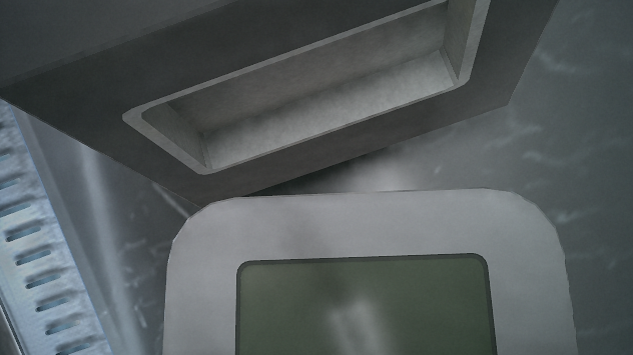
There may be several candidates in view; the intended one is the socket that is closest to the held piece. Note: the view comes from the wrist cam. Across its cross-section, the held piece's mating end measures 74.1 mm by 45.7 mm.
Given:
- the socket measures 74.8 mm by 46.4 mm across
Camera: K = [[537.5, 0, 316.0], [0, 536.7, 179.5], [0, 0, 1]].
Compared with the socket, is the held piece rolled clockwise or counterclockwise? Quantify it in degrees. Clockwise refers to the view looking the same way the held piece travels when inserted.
Clockwise, 4°
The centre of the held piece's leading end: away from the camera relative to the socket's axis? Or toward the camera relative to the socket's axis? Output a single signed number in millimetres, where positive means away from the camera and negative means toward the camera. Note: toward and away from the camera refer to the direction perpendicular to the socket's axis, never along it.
0
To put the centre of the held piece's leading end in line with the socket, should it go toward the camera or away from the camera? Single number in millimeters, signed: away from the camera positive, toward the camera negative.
0
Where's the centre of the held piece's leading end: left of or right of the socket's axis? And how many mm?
0 mm
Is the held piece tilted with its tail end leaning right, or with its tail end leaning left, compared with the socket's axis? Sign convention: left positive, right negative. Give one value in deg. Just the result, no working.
16
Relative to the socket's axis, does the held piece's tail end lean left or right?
Left
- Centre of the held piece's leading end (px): (358, 213)
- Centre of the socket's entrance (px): (319, 97)
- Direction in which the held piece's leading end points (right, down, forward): [-0.02, -0.96, 0.27]
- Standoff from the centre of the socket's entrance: 31 mm
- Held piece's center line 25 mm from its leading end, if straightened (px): (394, 320)
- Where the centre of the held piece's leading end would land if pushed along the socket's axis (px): (319, 97)
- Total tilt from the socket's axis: 16°
